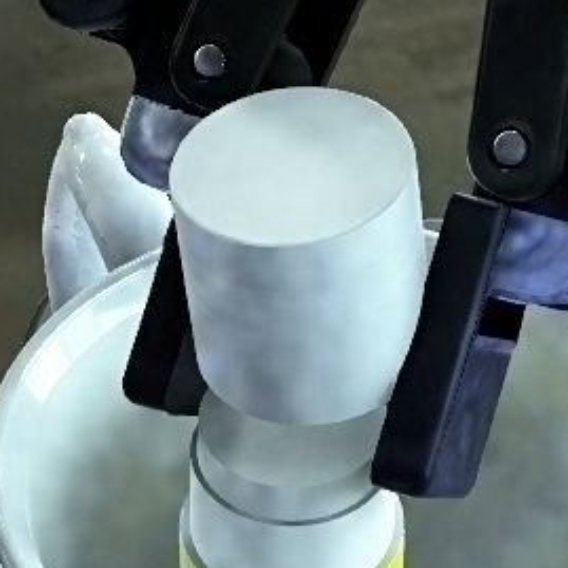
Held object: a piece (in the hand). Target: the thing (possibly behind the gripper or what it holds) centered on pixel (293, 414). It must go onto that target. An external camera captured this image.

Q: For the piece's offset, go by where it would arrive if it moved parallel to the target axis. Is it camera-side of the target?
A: No.
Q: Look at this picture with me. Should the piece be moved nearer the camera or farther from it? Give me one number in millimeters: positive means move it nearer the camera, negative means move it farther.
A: +1.4 mm
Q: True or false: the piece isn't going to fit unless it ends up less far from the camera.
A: True
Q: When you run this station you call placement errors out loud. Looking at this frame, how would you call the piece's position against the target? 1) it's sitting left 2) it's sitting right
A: 2
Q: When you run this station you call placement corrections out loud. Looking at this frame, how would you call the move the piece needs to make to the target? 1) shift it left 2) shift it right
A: 1
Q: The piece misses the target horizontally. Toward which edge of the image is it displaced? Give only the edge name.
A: right
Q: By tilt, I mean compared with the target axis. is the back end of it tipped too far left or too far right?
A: left
